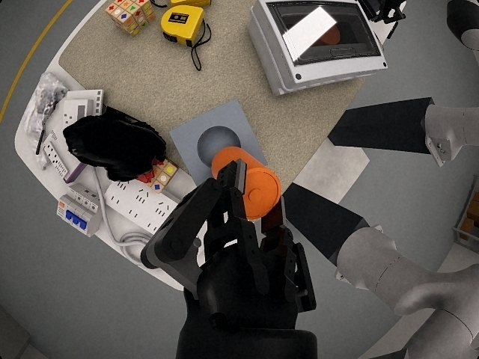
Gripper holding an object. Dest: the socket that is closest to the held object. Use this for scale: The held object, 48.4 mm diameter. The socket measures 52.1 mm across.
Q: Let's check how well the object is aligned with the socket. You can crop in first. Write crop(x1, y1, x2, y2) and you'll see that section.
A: crop(150, 90, 290, 230)
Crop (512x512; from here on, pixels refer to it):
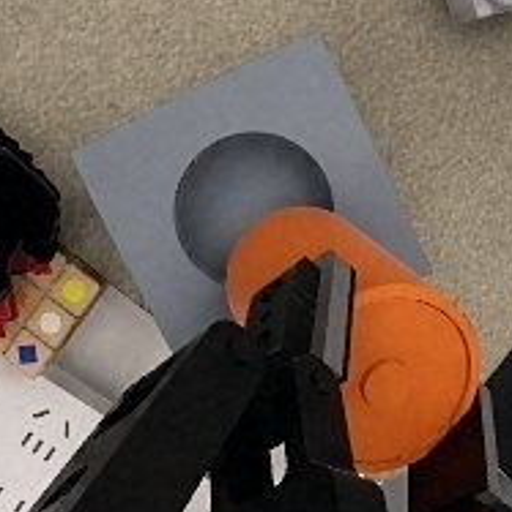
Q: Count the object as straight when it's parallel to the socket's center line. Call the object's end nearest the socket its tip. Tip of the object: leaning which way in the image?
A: Left
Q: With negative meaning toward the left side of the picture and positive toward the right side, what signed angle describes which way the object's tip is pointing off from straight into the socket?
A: -8°
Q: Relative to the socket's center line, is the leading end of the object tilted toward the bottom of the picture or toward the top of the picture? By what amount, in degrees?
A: up, 11°
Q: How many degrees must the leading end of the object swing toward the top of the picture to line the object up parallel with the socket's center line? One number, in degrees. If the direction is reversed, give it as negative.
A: -11
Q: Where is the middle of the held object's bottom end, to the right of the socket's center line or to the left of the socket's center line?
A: right
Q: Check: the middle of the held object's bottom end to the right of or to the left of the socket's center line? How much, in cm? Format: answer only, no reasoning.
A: right, 1.41 cm
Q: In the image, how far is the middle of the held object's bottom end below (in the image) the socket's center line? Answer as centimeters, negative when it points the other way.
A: 2.19
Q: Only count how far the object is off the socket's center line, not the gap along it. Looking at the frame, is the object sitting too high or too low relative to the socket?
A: Too low
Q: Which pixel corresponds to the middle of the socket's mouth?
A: (254, 211)
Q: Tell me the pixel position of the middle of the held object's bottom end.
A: (299, 278)
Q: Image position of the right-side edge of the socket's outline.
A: (334, 210)
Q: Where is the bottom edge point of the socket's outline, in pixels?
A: (255, 291)
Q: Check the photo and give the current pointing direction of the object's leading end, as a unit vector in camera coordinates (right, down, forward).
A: [-0.28, -0.36, 0.89]
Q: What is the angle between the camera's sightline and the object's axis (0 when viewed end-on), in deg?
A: 23°
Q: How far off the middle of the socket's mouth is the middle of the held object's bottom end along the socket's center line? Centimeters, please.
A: Hard to tell from nearly end-on: roughly 0.00 to 2.40 cm. A look from the side would settle it.
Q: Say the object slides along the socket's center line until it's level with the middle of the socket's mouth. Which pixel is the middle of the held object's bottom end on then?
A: (297, 276)
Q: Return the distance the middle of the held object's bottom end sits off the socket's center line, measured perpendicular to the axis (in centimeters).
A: 2.60 cm
